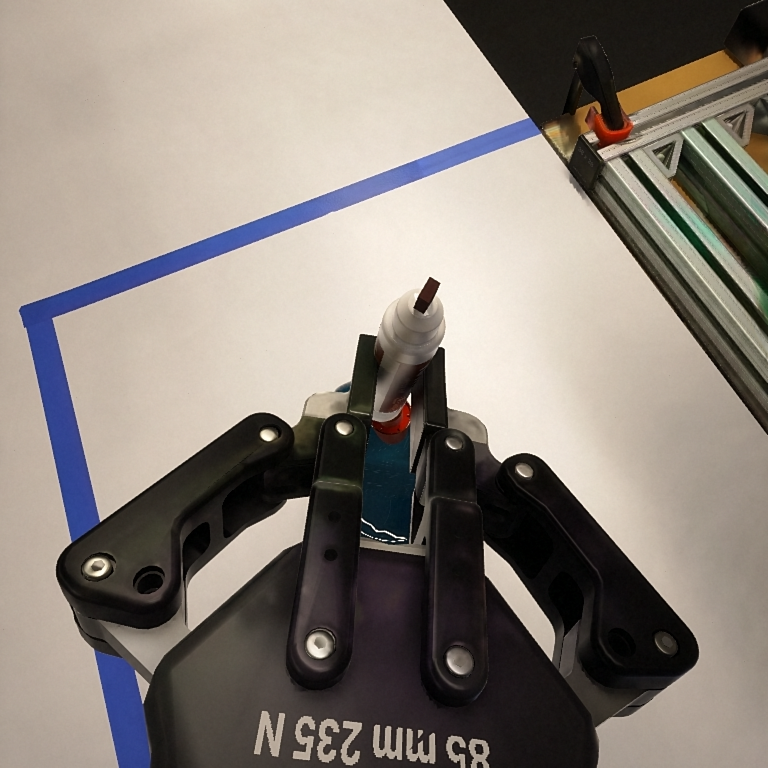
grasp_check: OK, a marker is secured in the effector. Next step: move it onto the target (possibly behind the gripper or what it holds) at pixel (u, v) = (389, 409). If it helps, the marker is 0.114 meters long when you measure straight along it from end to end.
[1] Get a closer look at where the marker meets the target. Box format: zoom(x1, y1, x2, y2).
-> zoom(340, 330, 440, 430)
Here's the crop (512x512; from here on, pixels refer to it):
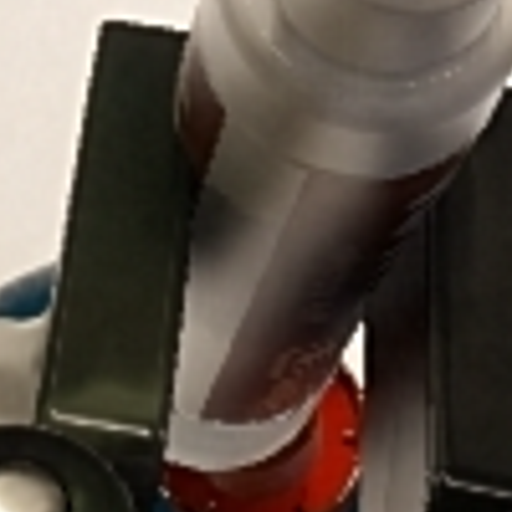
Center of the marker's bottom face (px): [211, 361]
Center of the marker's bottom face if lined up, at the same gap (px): [252, 397]
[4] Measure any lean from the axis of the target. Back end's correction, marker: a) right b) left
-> b
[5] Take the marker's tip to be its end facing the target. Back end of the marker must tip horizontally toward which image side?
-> Left
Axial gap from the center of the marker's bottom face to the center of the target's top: 2 mm
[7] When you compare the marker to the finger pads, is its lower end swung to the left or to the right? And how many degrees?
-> 0°
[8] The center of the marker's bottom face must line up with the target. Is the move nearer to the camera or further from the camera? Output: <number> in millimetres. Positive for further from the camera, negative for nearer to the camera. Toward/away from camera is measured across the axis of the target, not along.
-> -4
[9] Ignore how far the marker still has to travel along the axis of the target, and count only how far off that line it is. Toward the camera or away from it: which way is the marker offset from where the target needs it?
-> Away
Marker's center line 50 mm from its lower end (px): [286, 188]
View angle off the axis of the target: 20°
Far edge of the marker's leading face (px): [199, 254]
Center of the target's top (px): [253, 406]
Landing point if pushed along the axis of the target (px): [213, 370]
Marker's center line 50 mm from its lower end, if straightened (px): [170, 94]
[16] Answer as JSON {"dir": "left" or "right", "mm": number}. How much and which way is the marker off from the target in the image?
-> {"dir": "left", "mm": 3}
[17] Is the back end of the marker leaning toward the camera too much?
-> Yes
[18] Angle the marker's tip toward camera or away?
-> toward
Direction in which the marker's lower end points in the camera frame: [-0.10, 0.25, 0.96]
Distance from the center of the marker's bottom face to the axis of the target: 5 mm
